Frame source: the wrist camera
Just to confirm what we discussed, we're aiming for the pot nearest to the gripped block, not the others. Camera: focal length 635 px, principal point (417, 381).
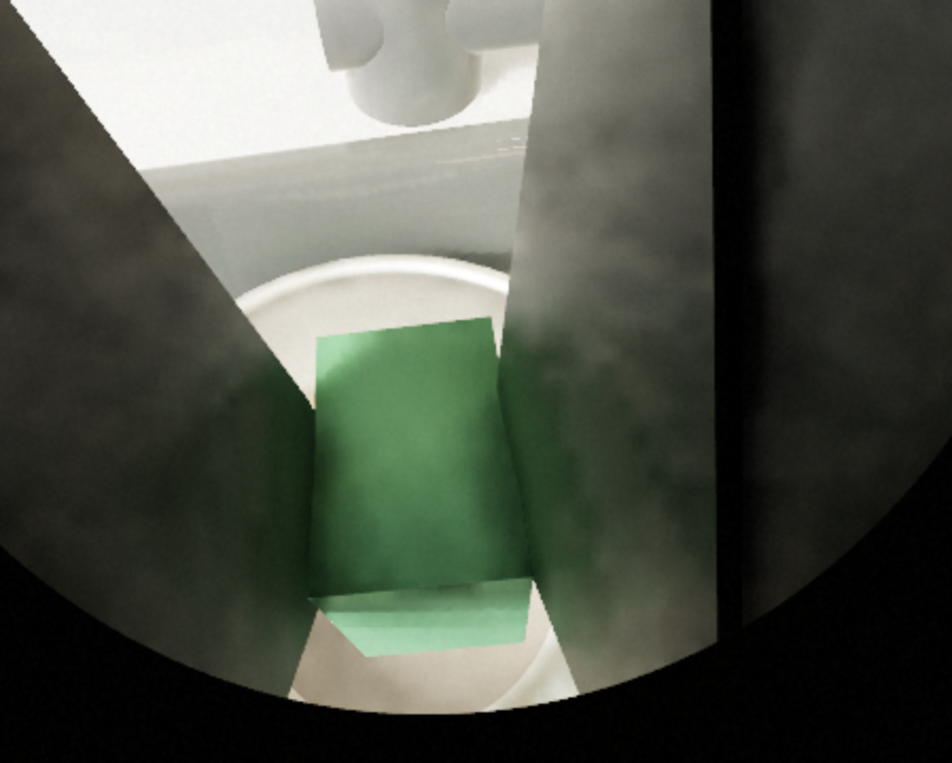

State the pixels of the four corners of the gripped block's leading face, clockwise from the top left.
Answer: (361, 449), (494, 435), (524, 642), (365, 657)
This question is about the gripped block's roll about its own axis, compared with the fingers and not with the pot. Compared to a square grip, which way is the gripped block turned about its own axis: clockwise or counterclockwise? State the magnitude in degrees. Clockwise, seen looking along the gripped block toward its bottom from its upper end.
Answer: clockwise, 1 deg
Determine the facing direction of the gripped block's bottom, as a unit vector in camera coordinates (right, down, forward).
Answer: [0.11, 0.54, 0.83]
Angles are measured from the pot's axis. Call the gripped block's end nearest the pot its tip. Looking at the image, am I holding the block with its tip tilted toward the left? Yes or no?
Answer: No
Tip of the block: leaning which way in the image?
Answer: Right
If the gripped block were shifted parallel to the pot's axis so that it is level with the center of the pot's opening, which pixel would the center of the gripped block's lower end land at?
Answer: (437, 544)
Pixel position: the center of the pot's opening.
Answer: (375, 504)
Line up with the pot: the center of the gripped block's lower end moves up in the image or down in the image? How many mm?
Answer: up, 7.9 mm
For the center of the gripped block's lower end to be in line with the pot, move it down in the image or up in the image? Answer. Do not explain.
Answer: up
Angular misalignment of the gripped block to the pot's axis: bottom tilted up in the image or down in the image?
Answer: down
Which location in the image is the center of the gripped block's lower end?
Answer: (435, 536)
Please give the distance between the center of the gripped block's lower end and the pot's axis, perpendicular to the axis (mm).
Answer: 14.4 mm
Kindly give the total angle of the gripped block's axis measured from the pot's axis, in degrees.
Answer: 7 deg
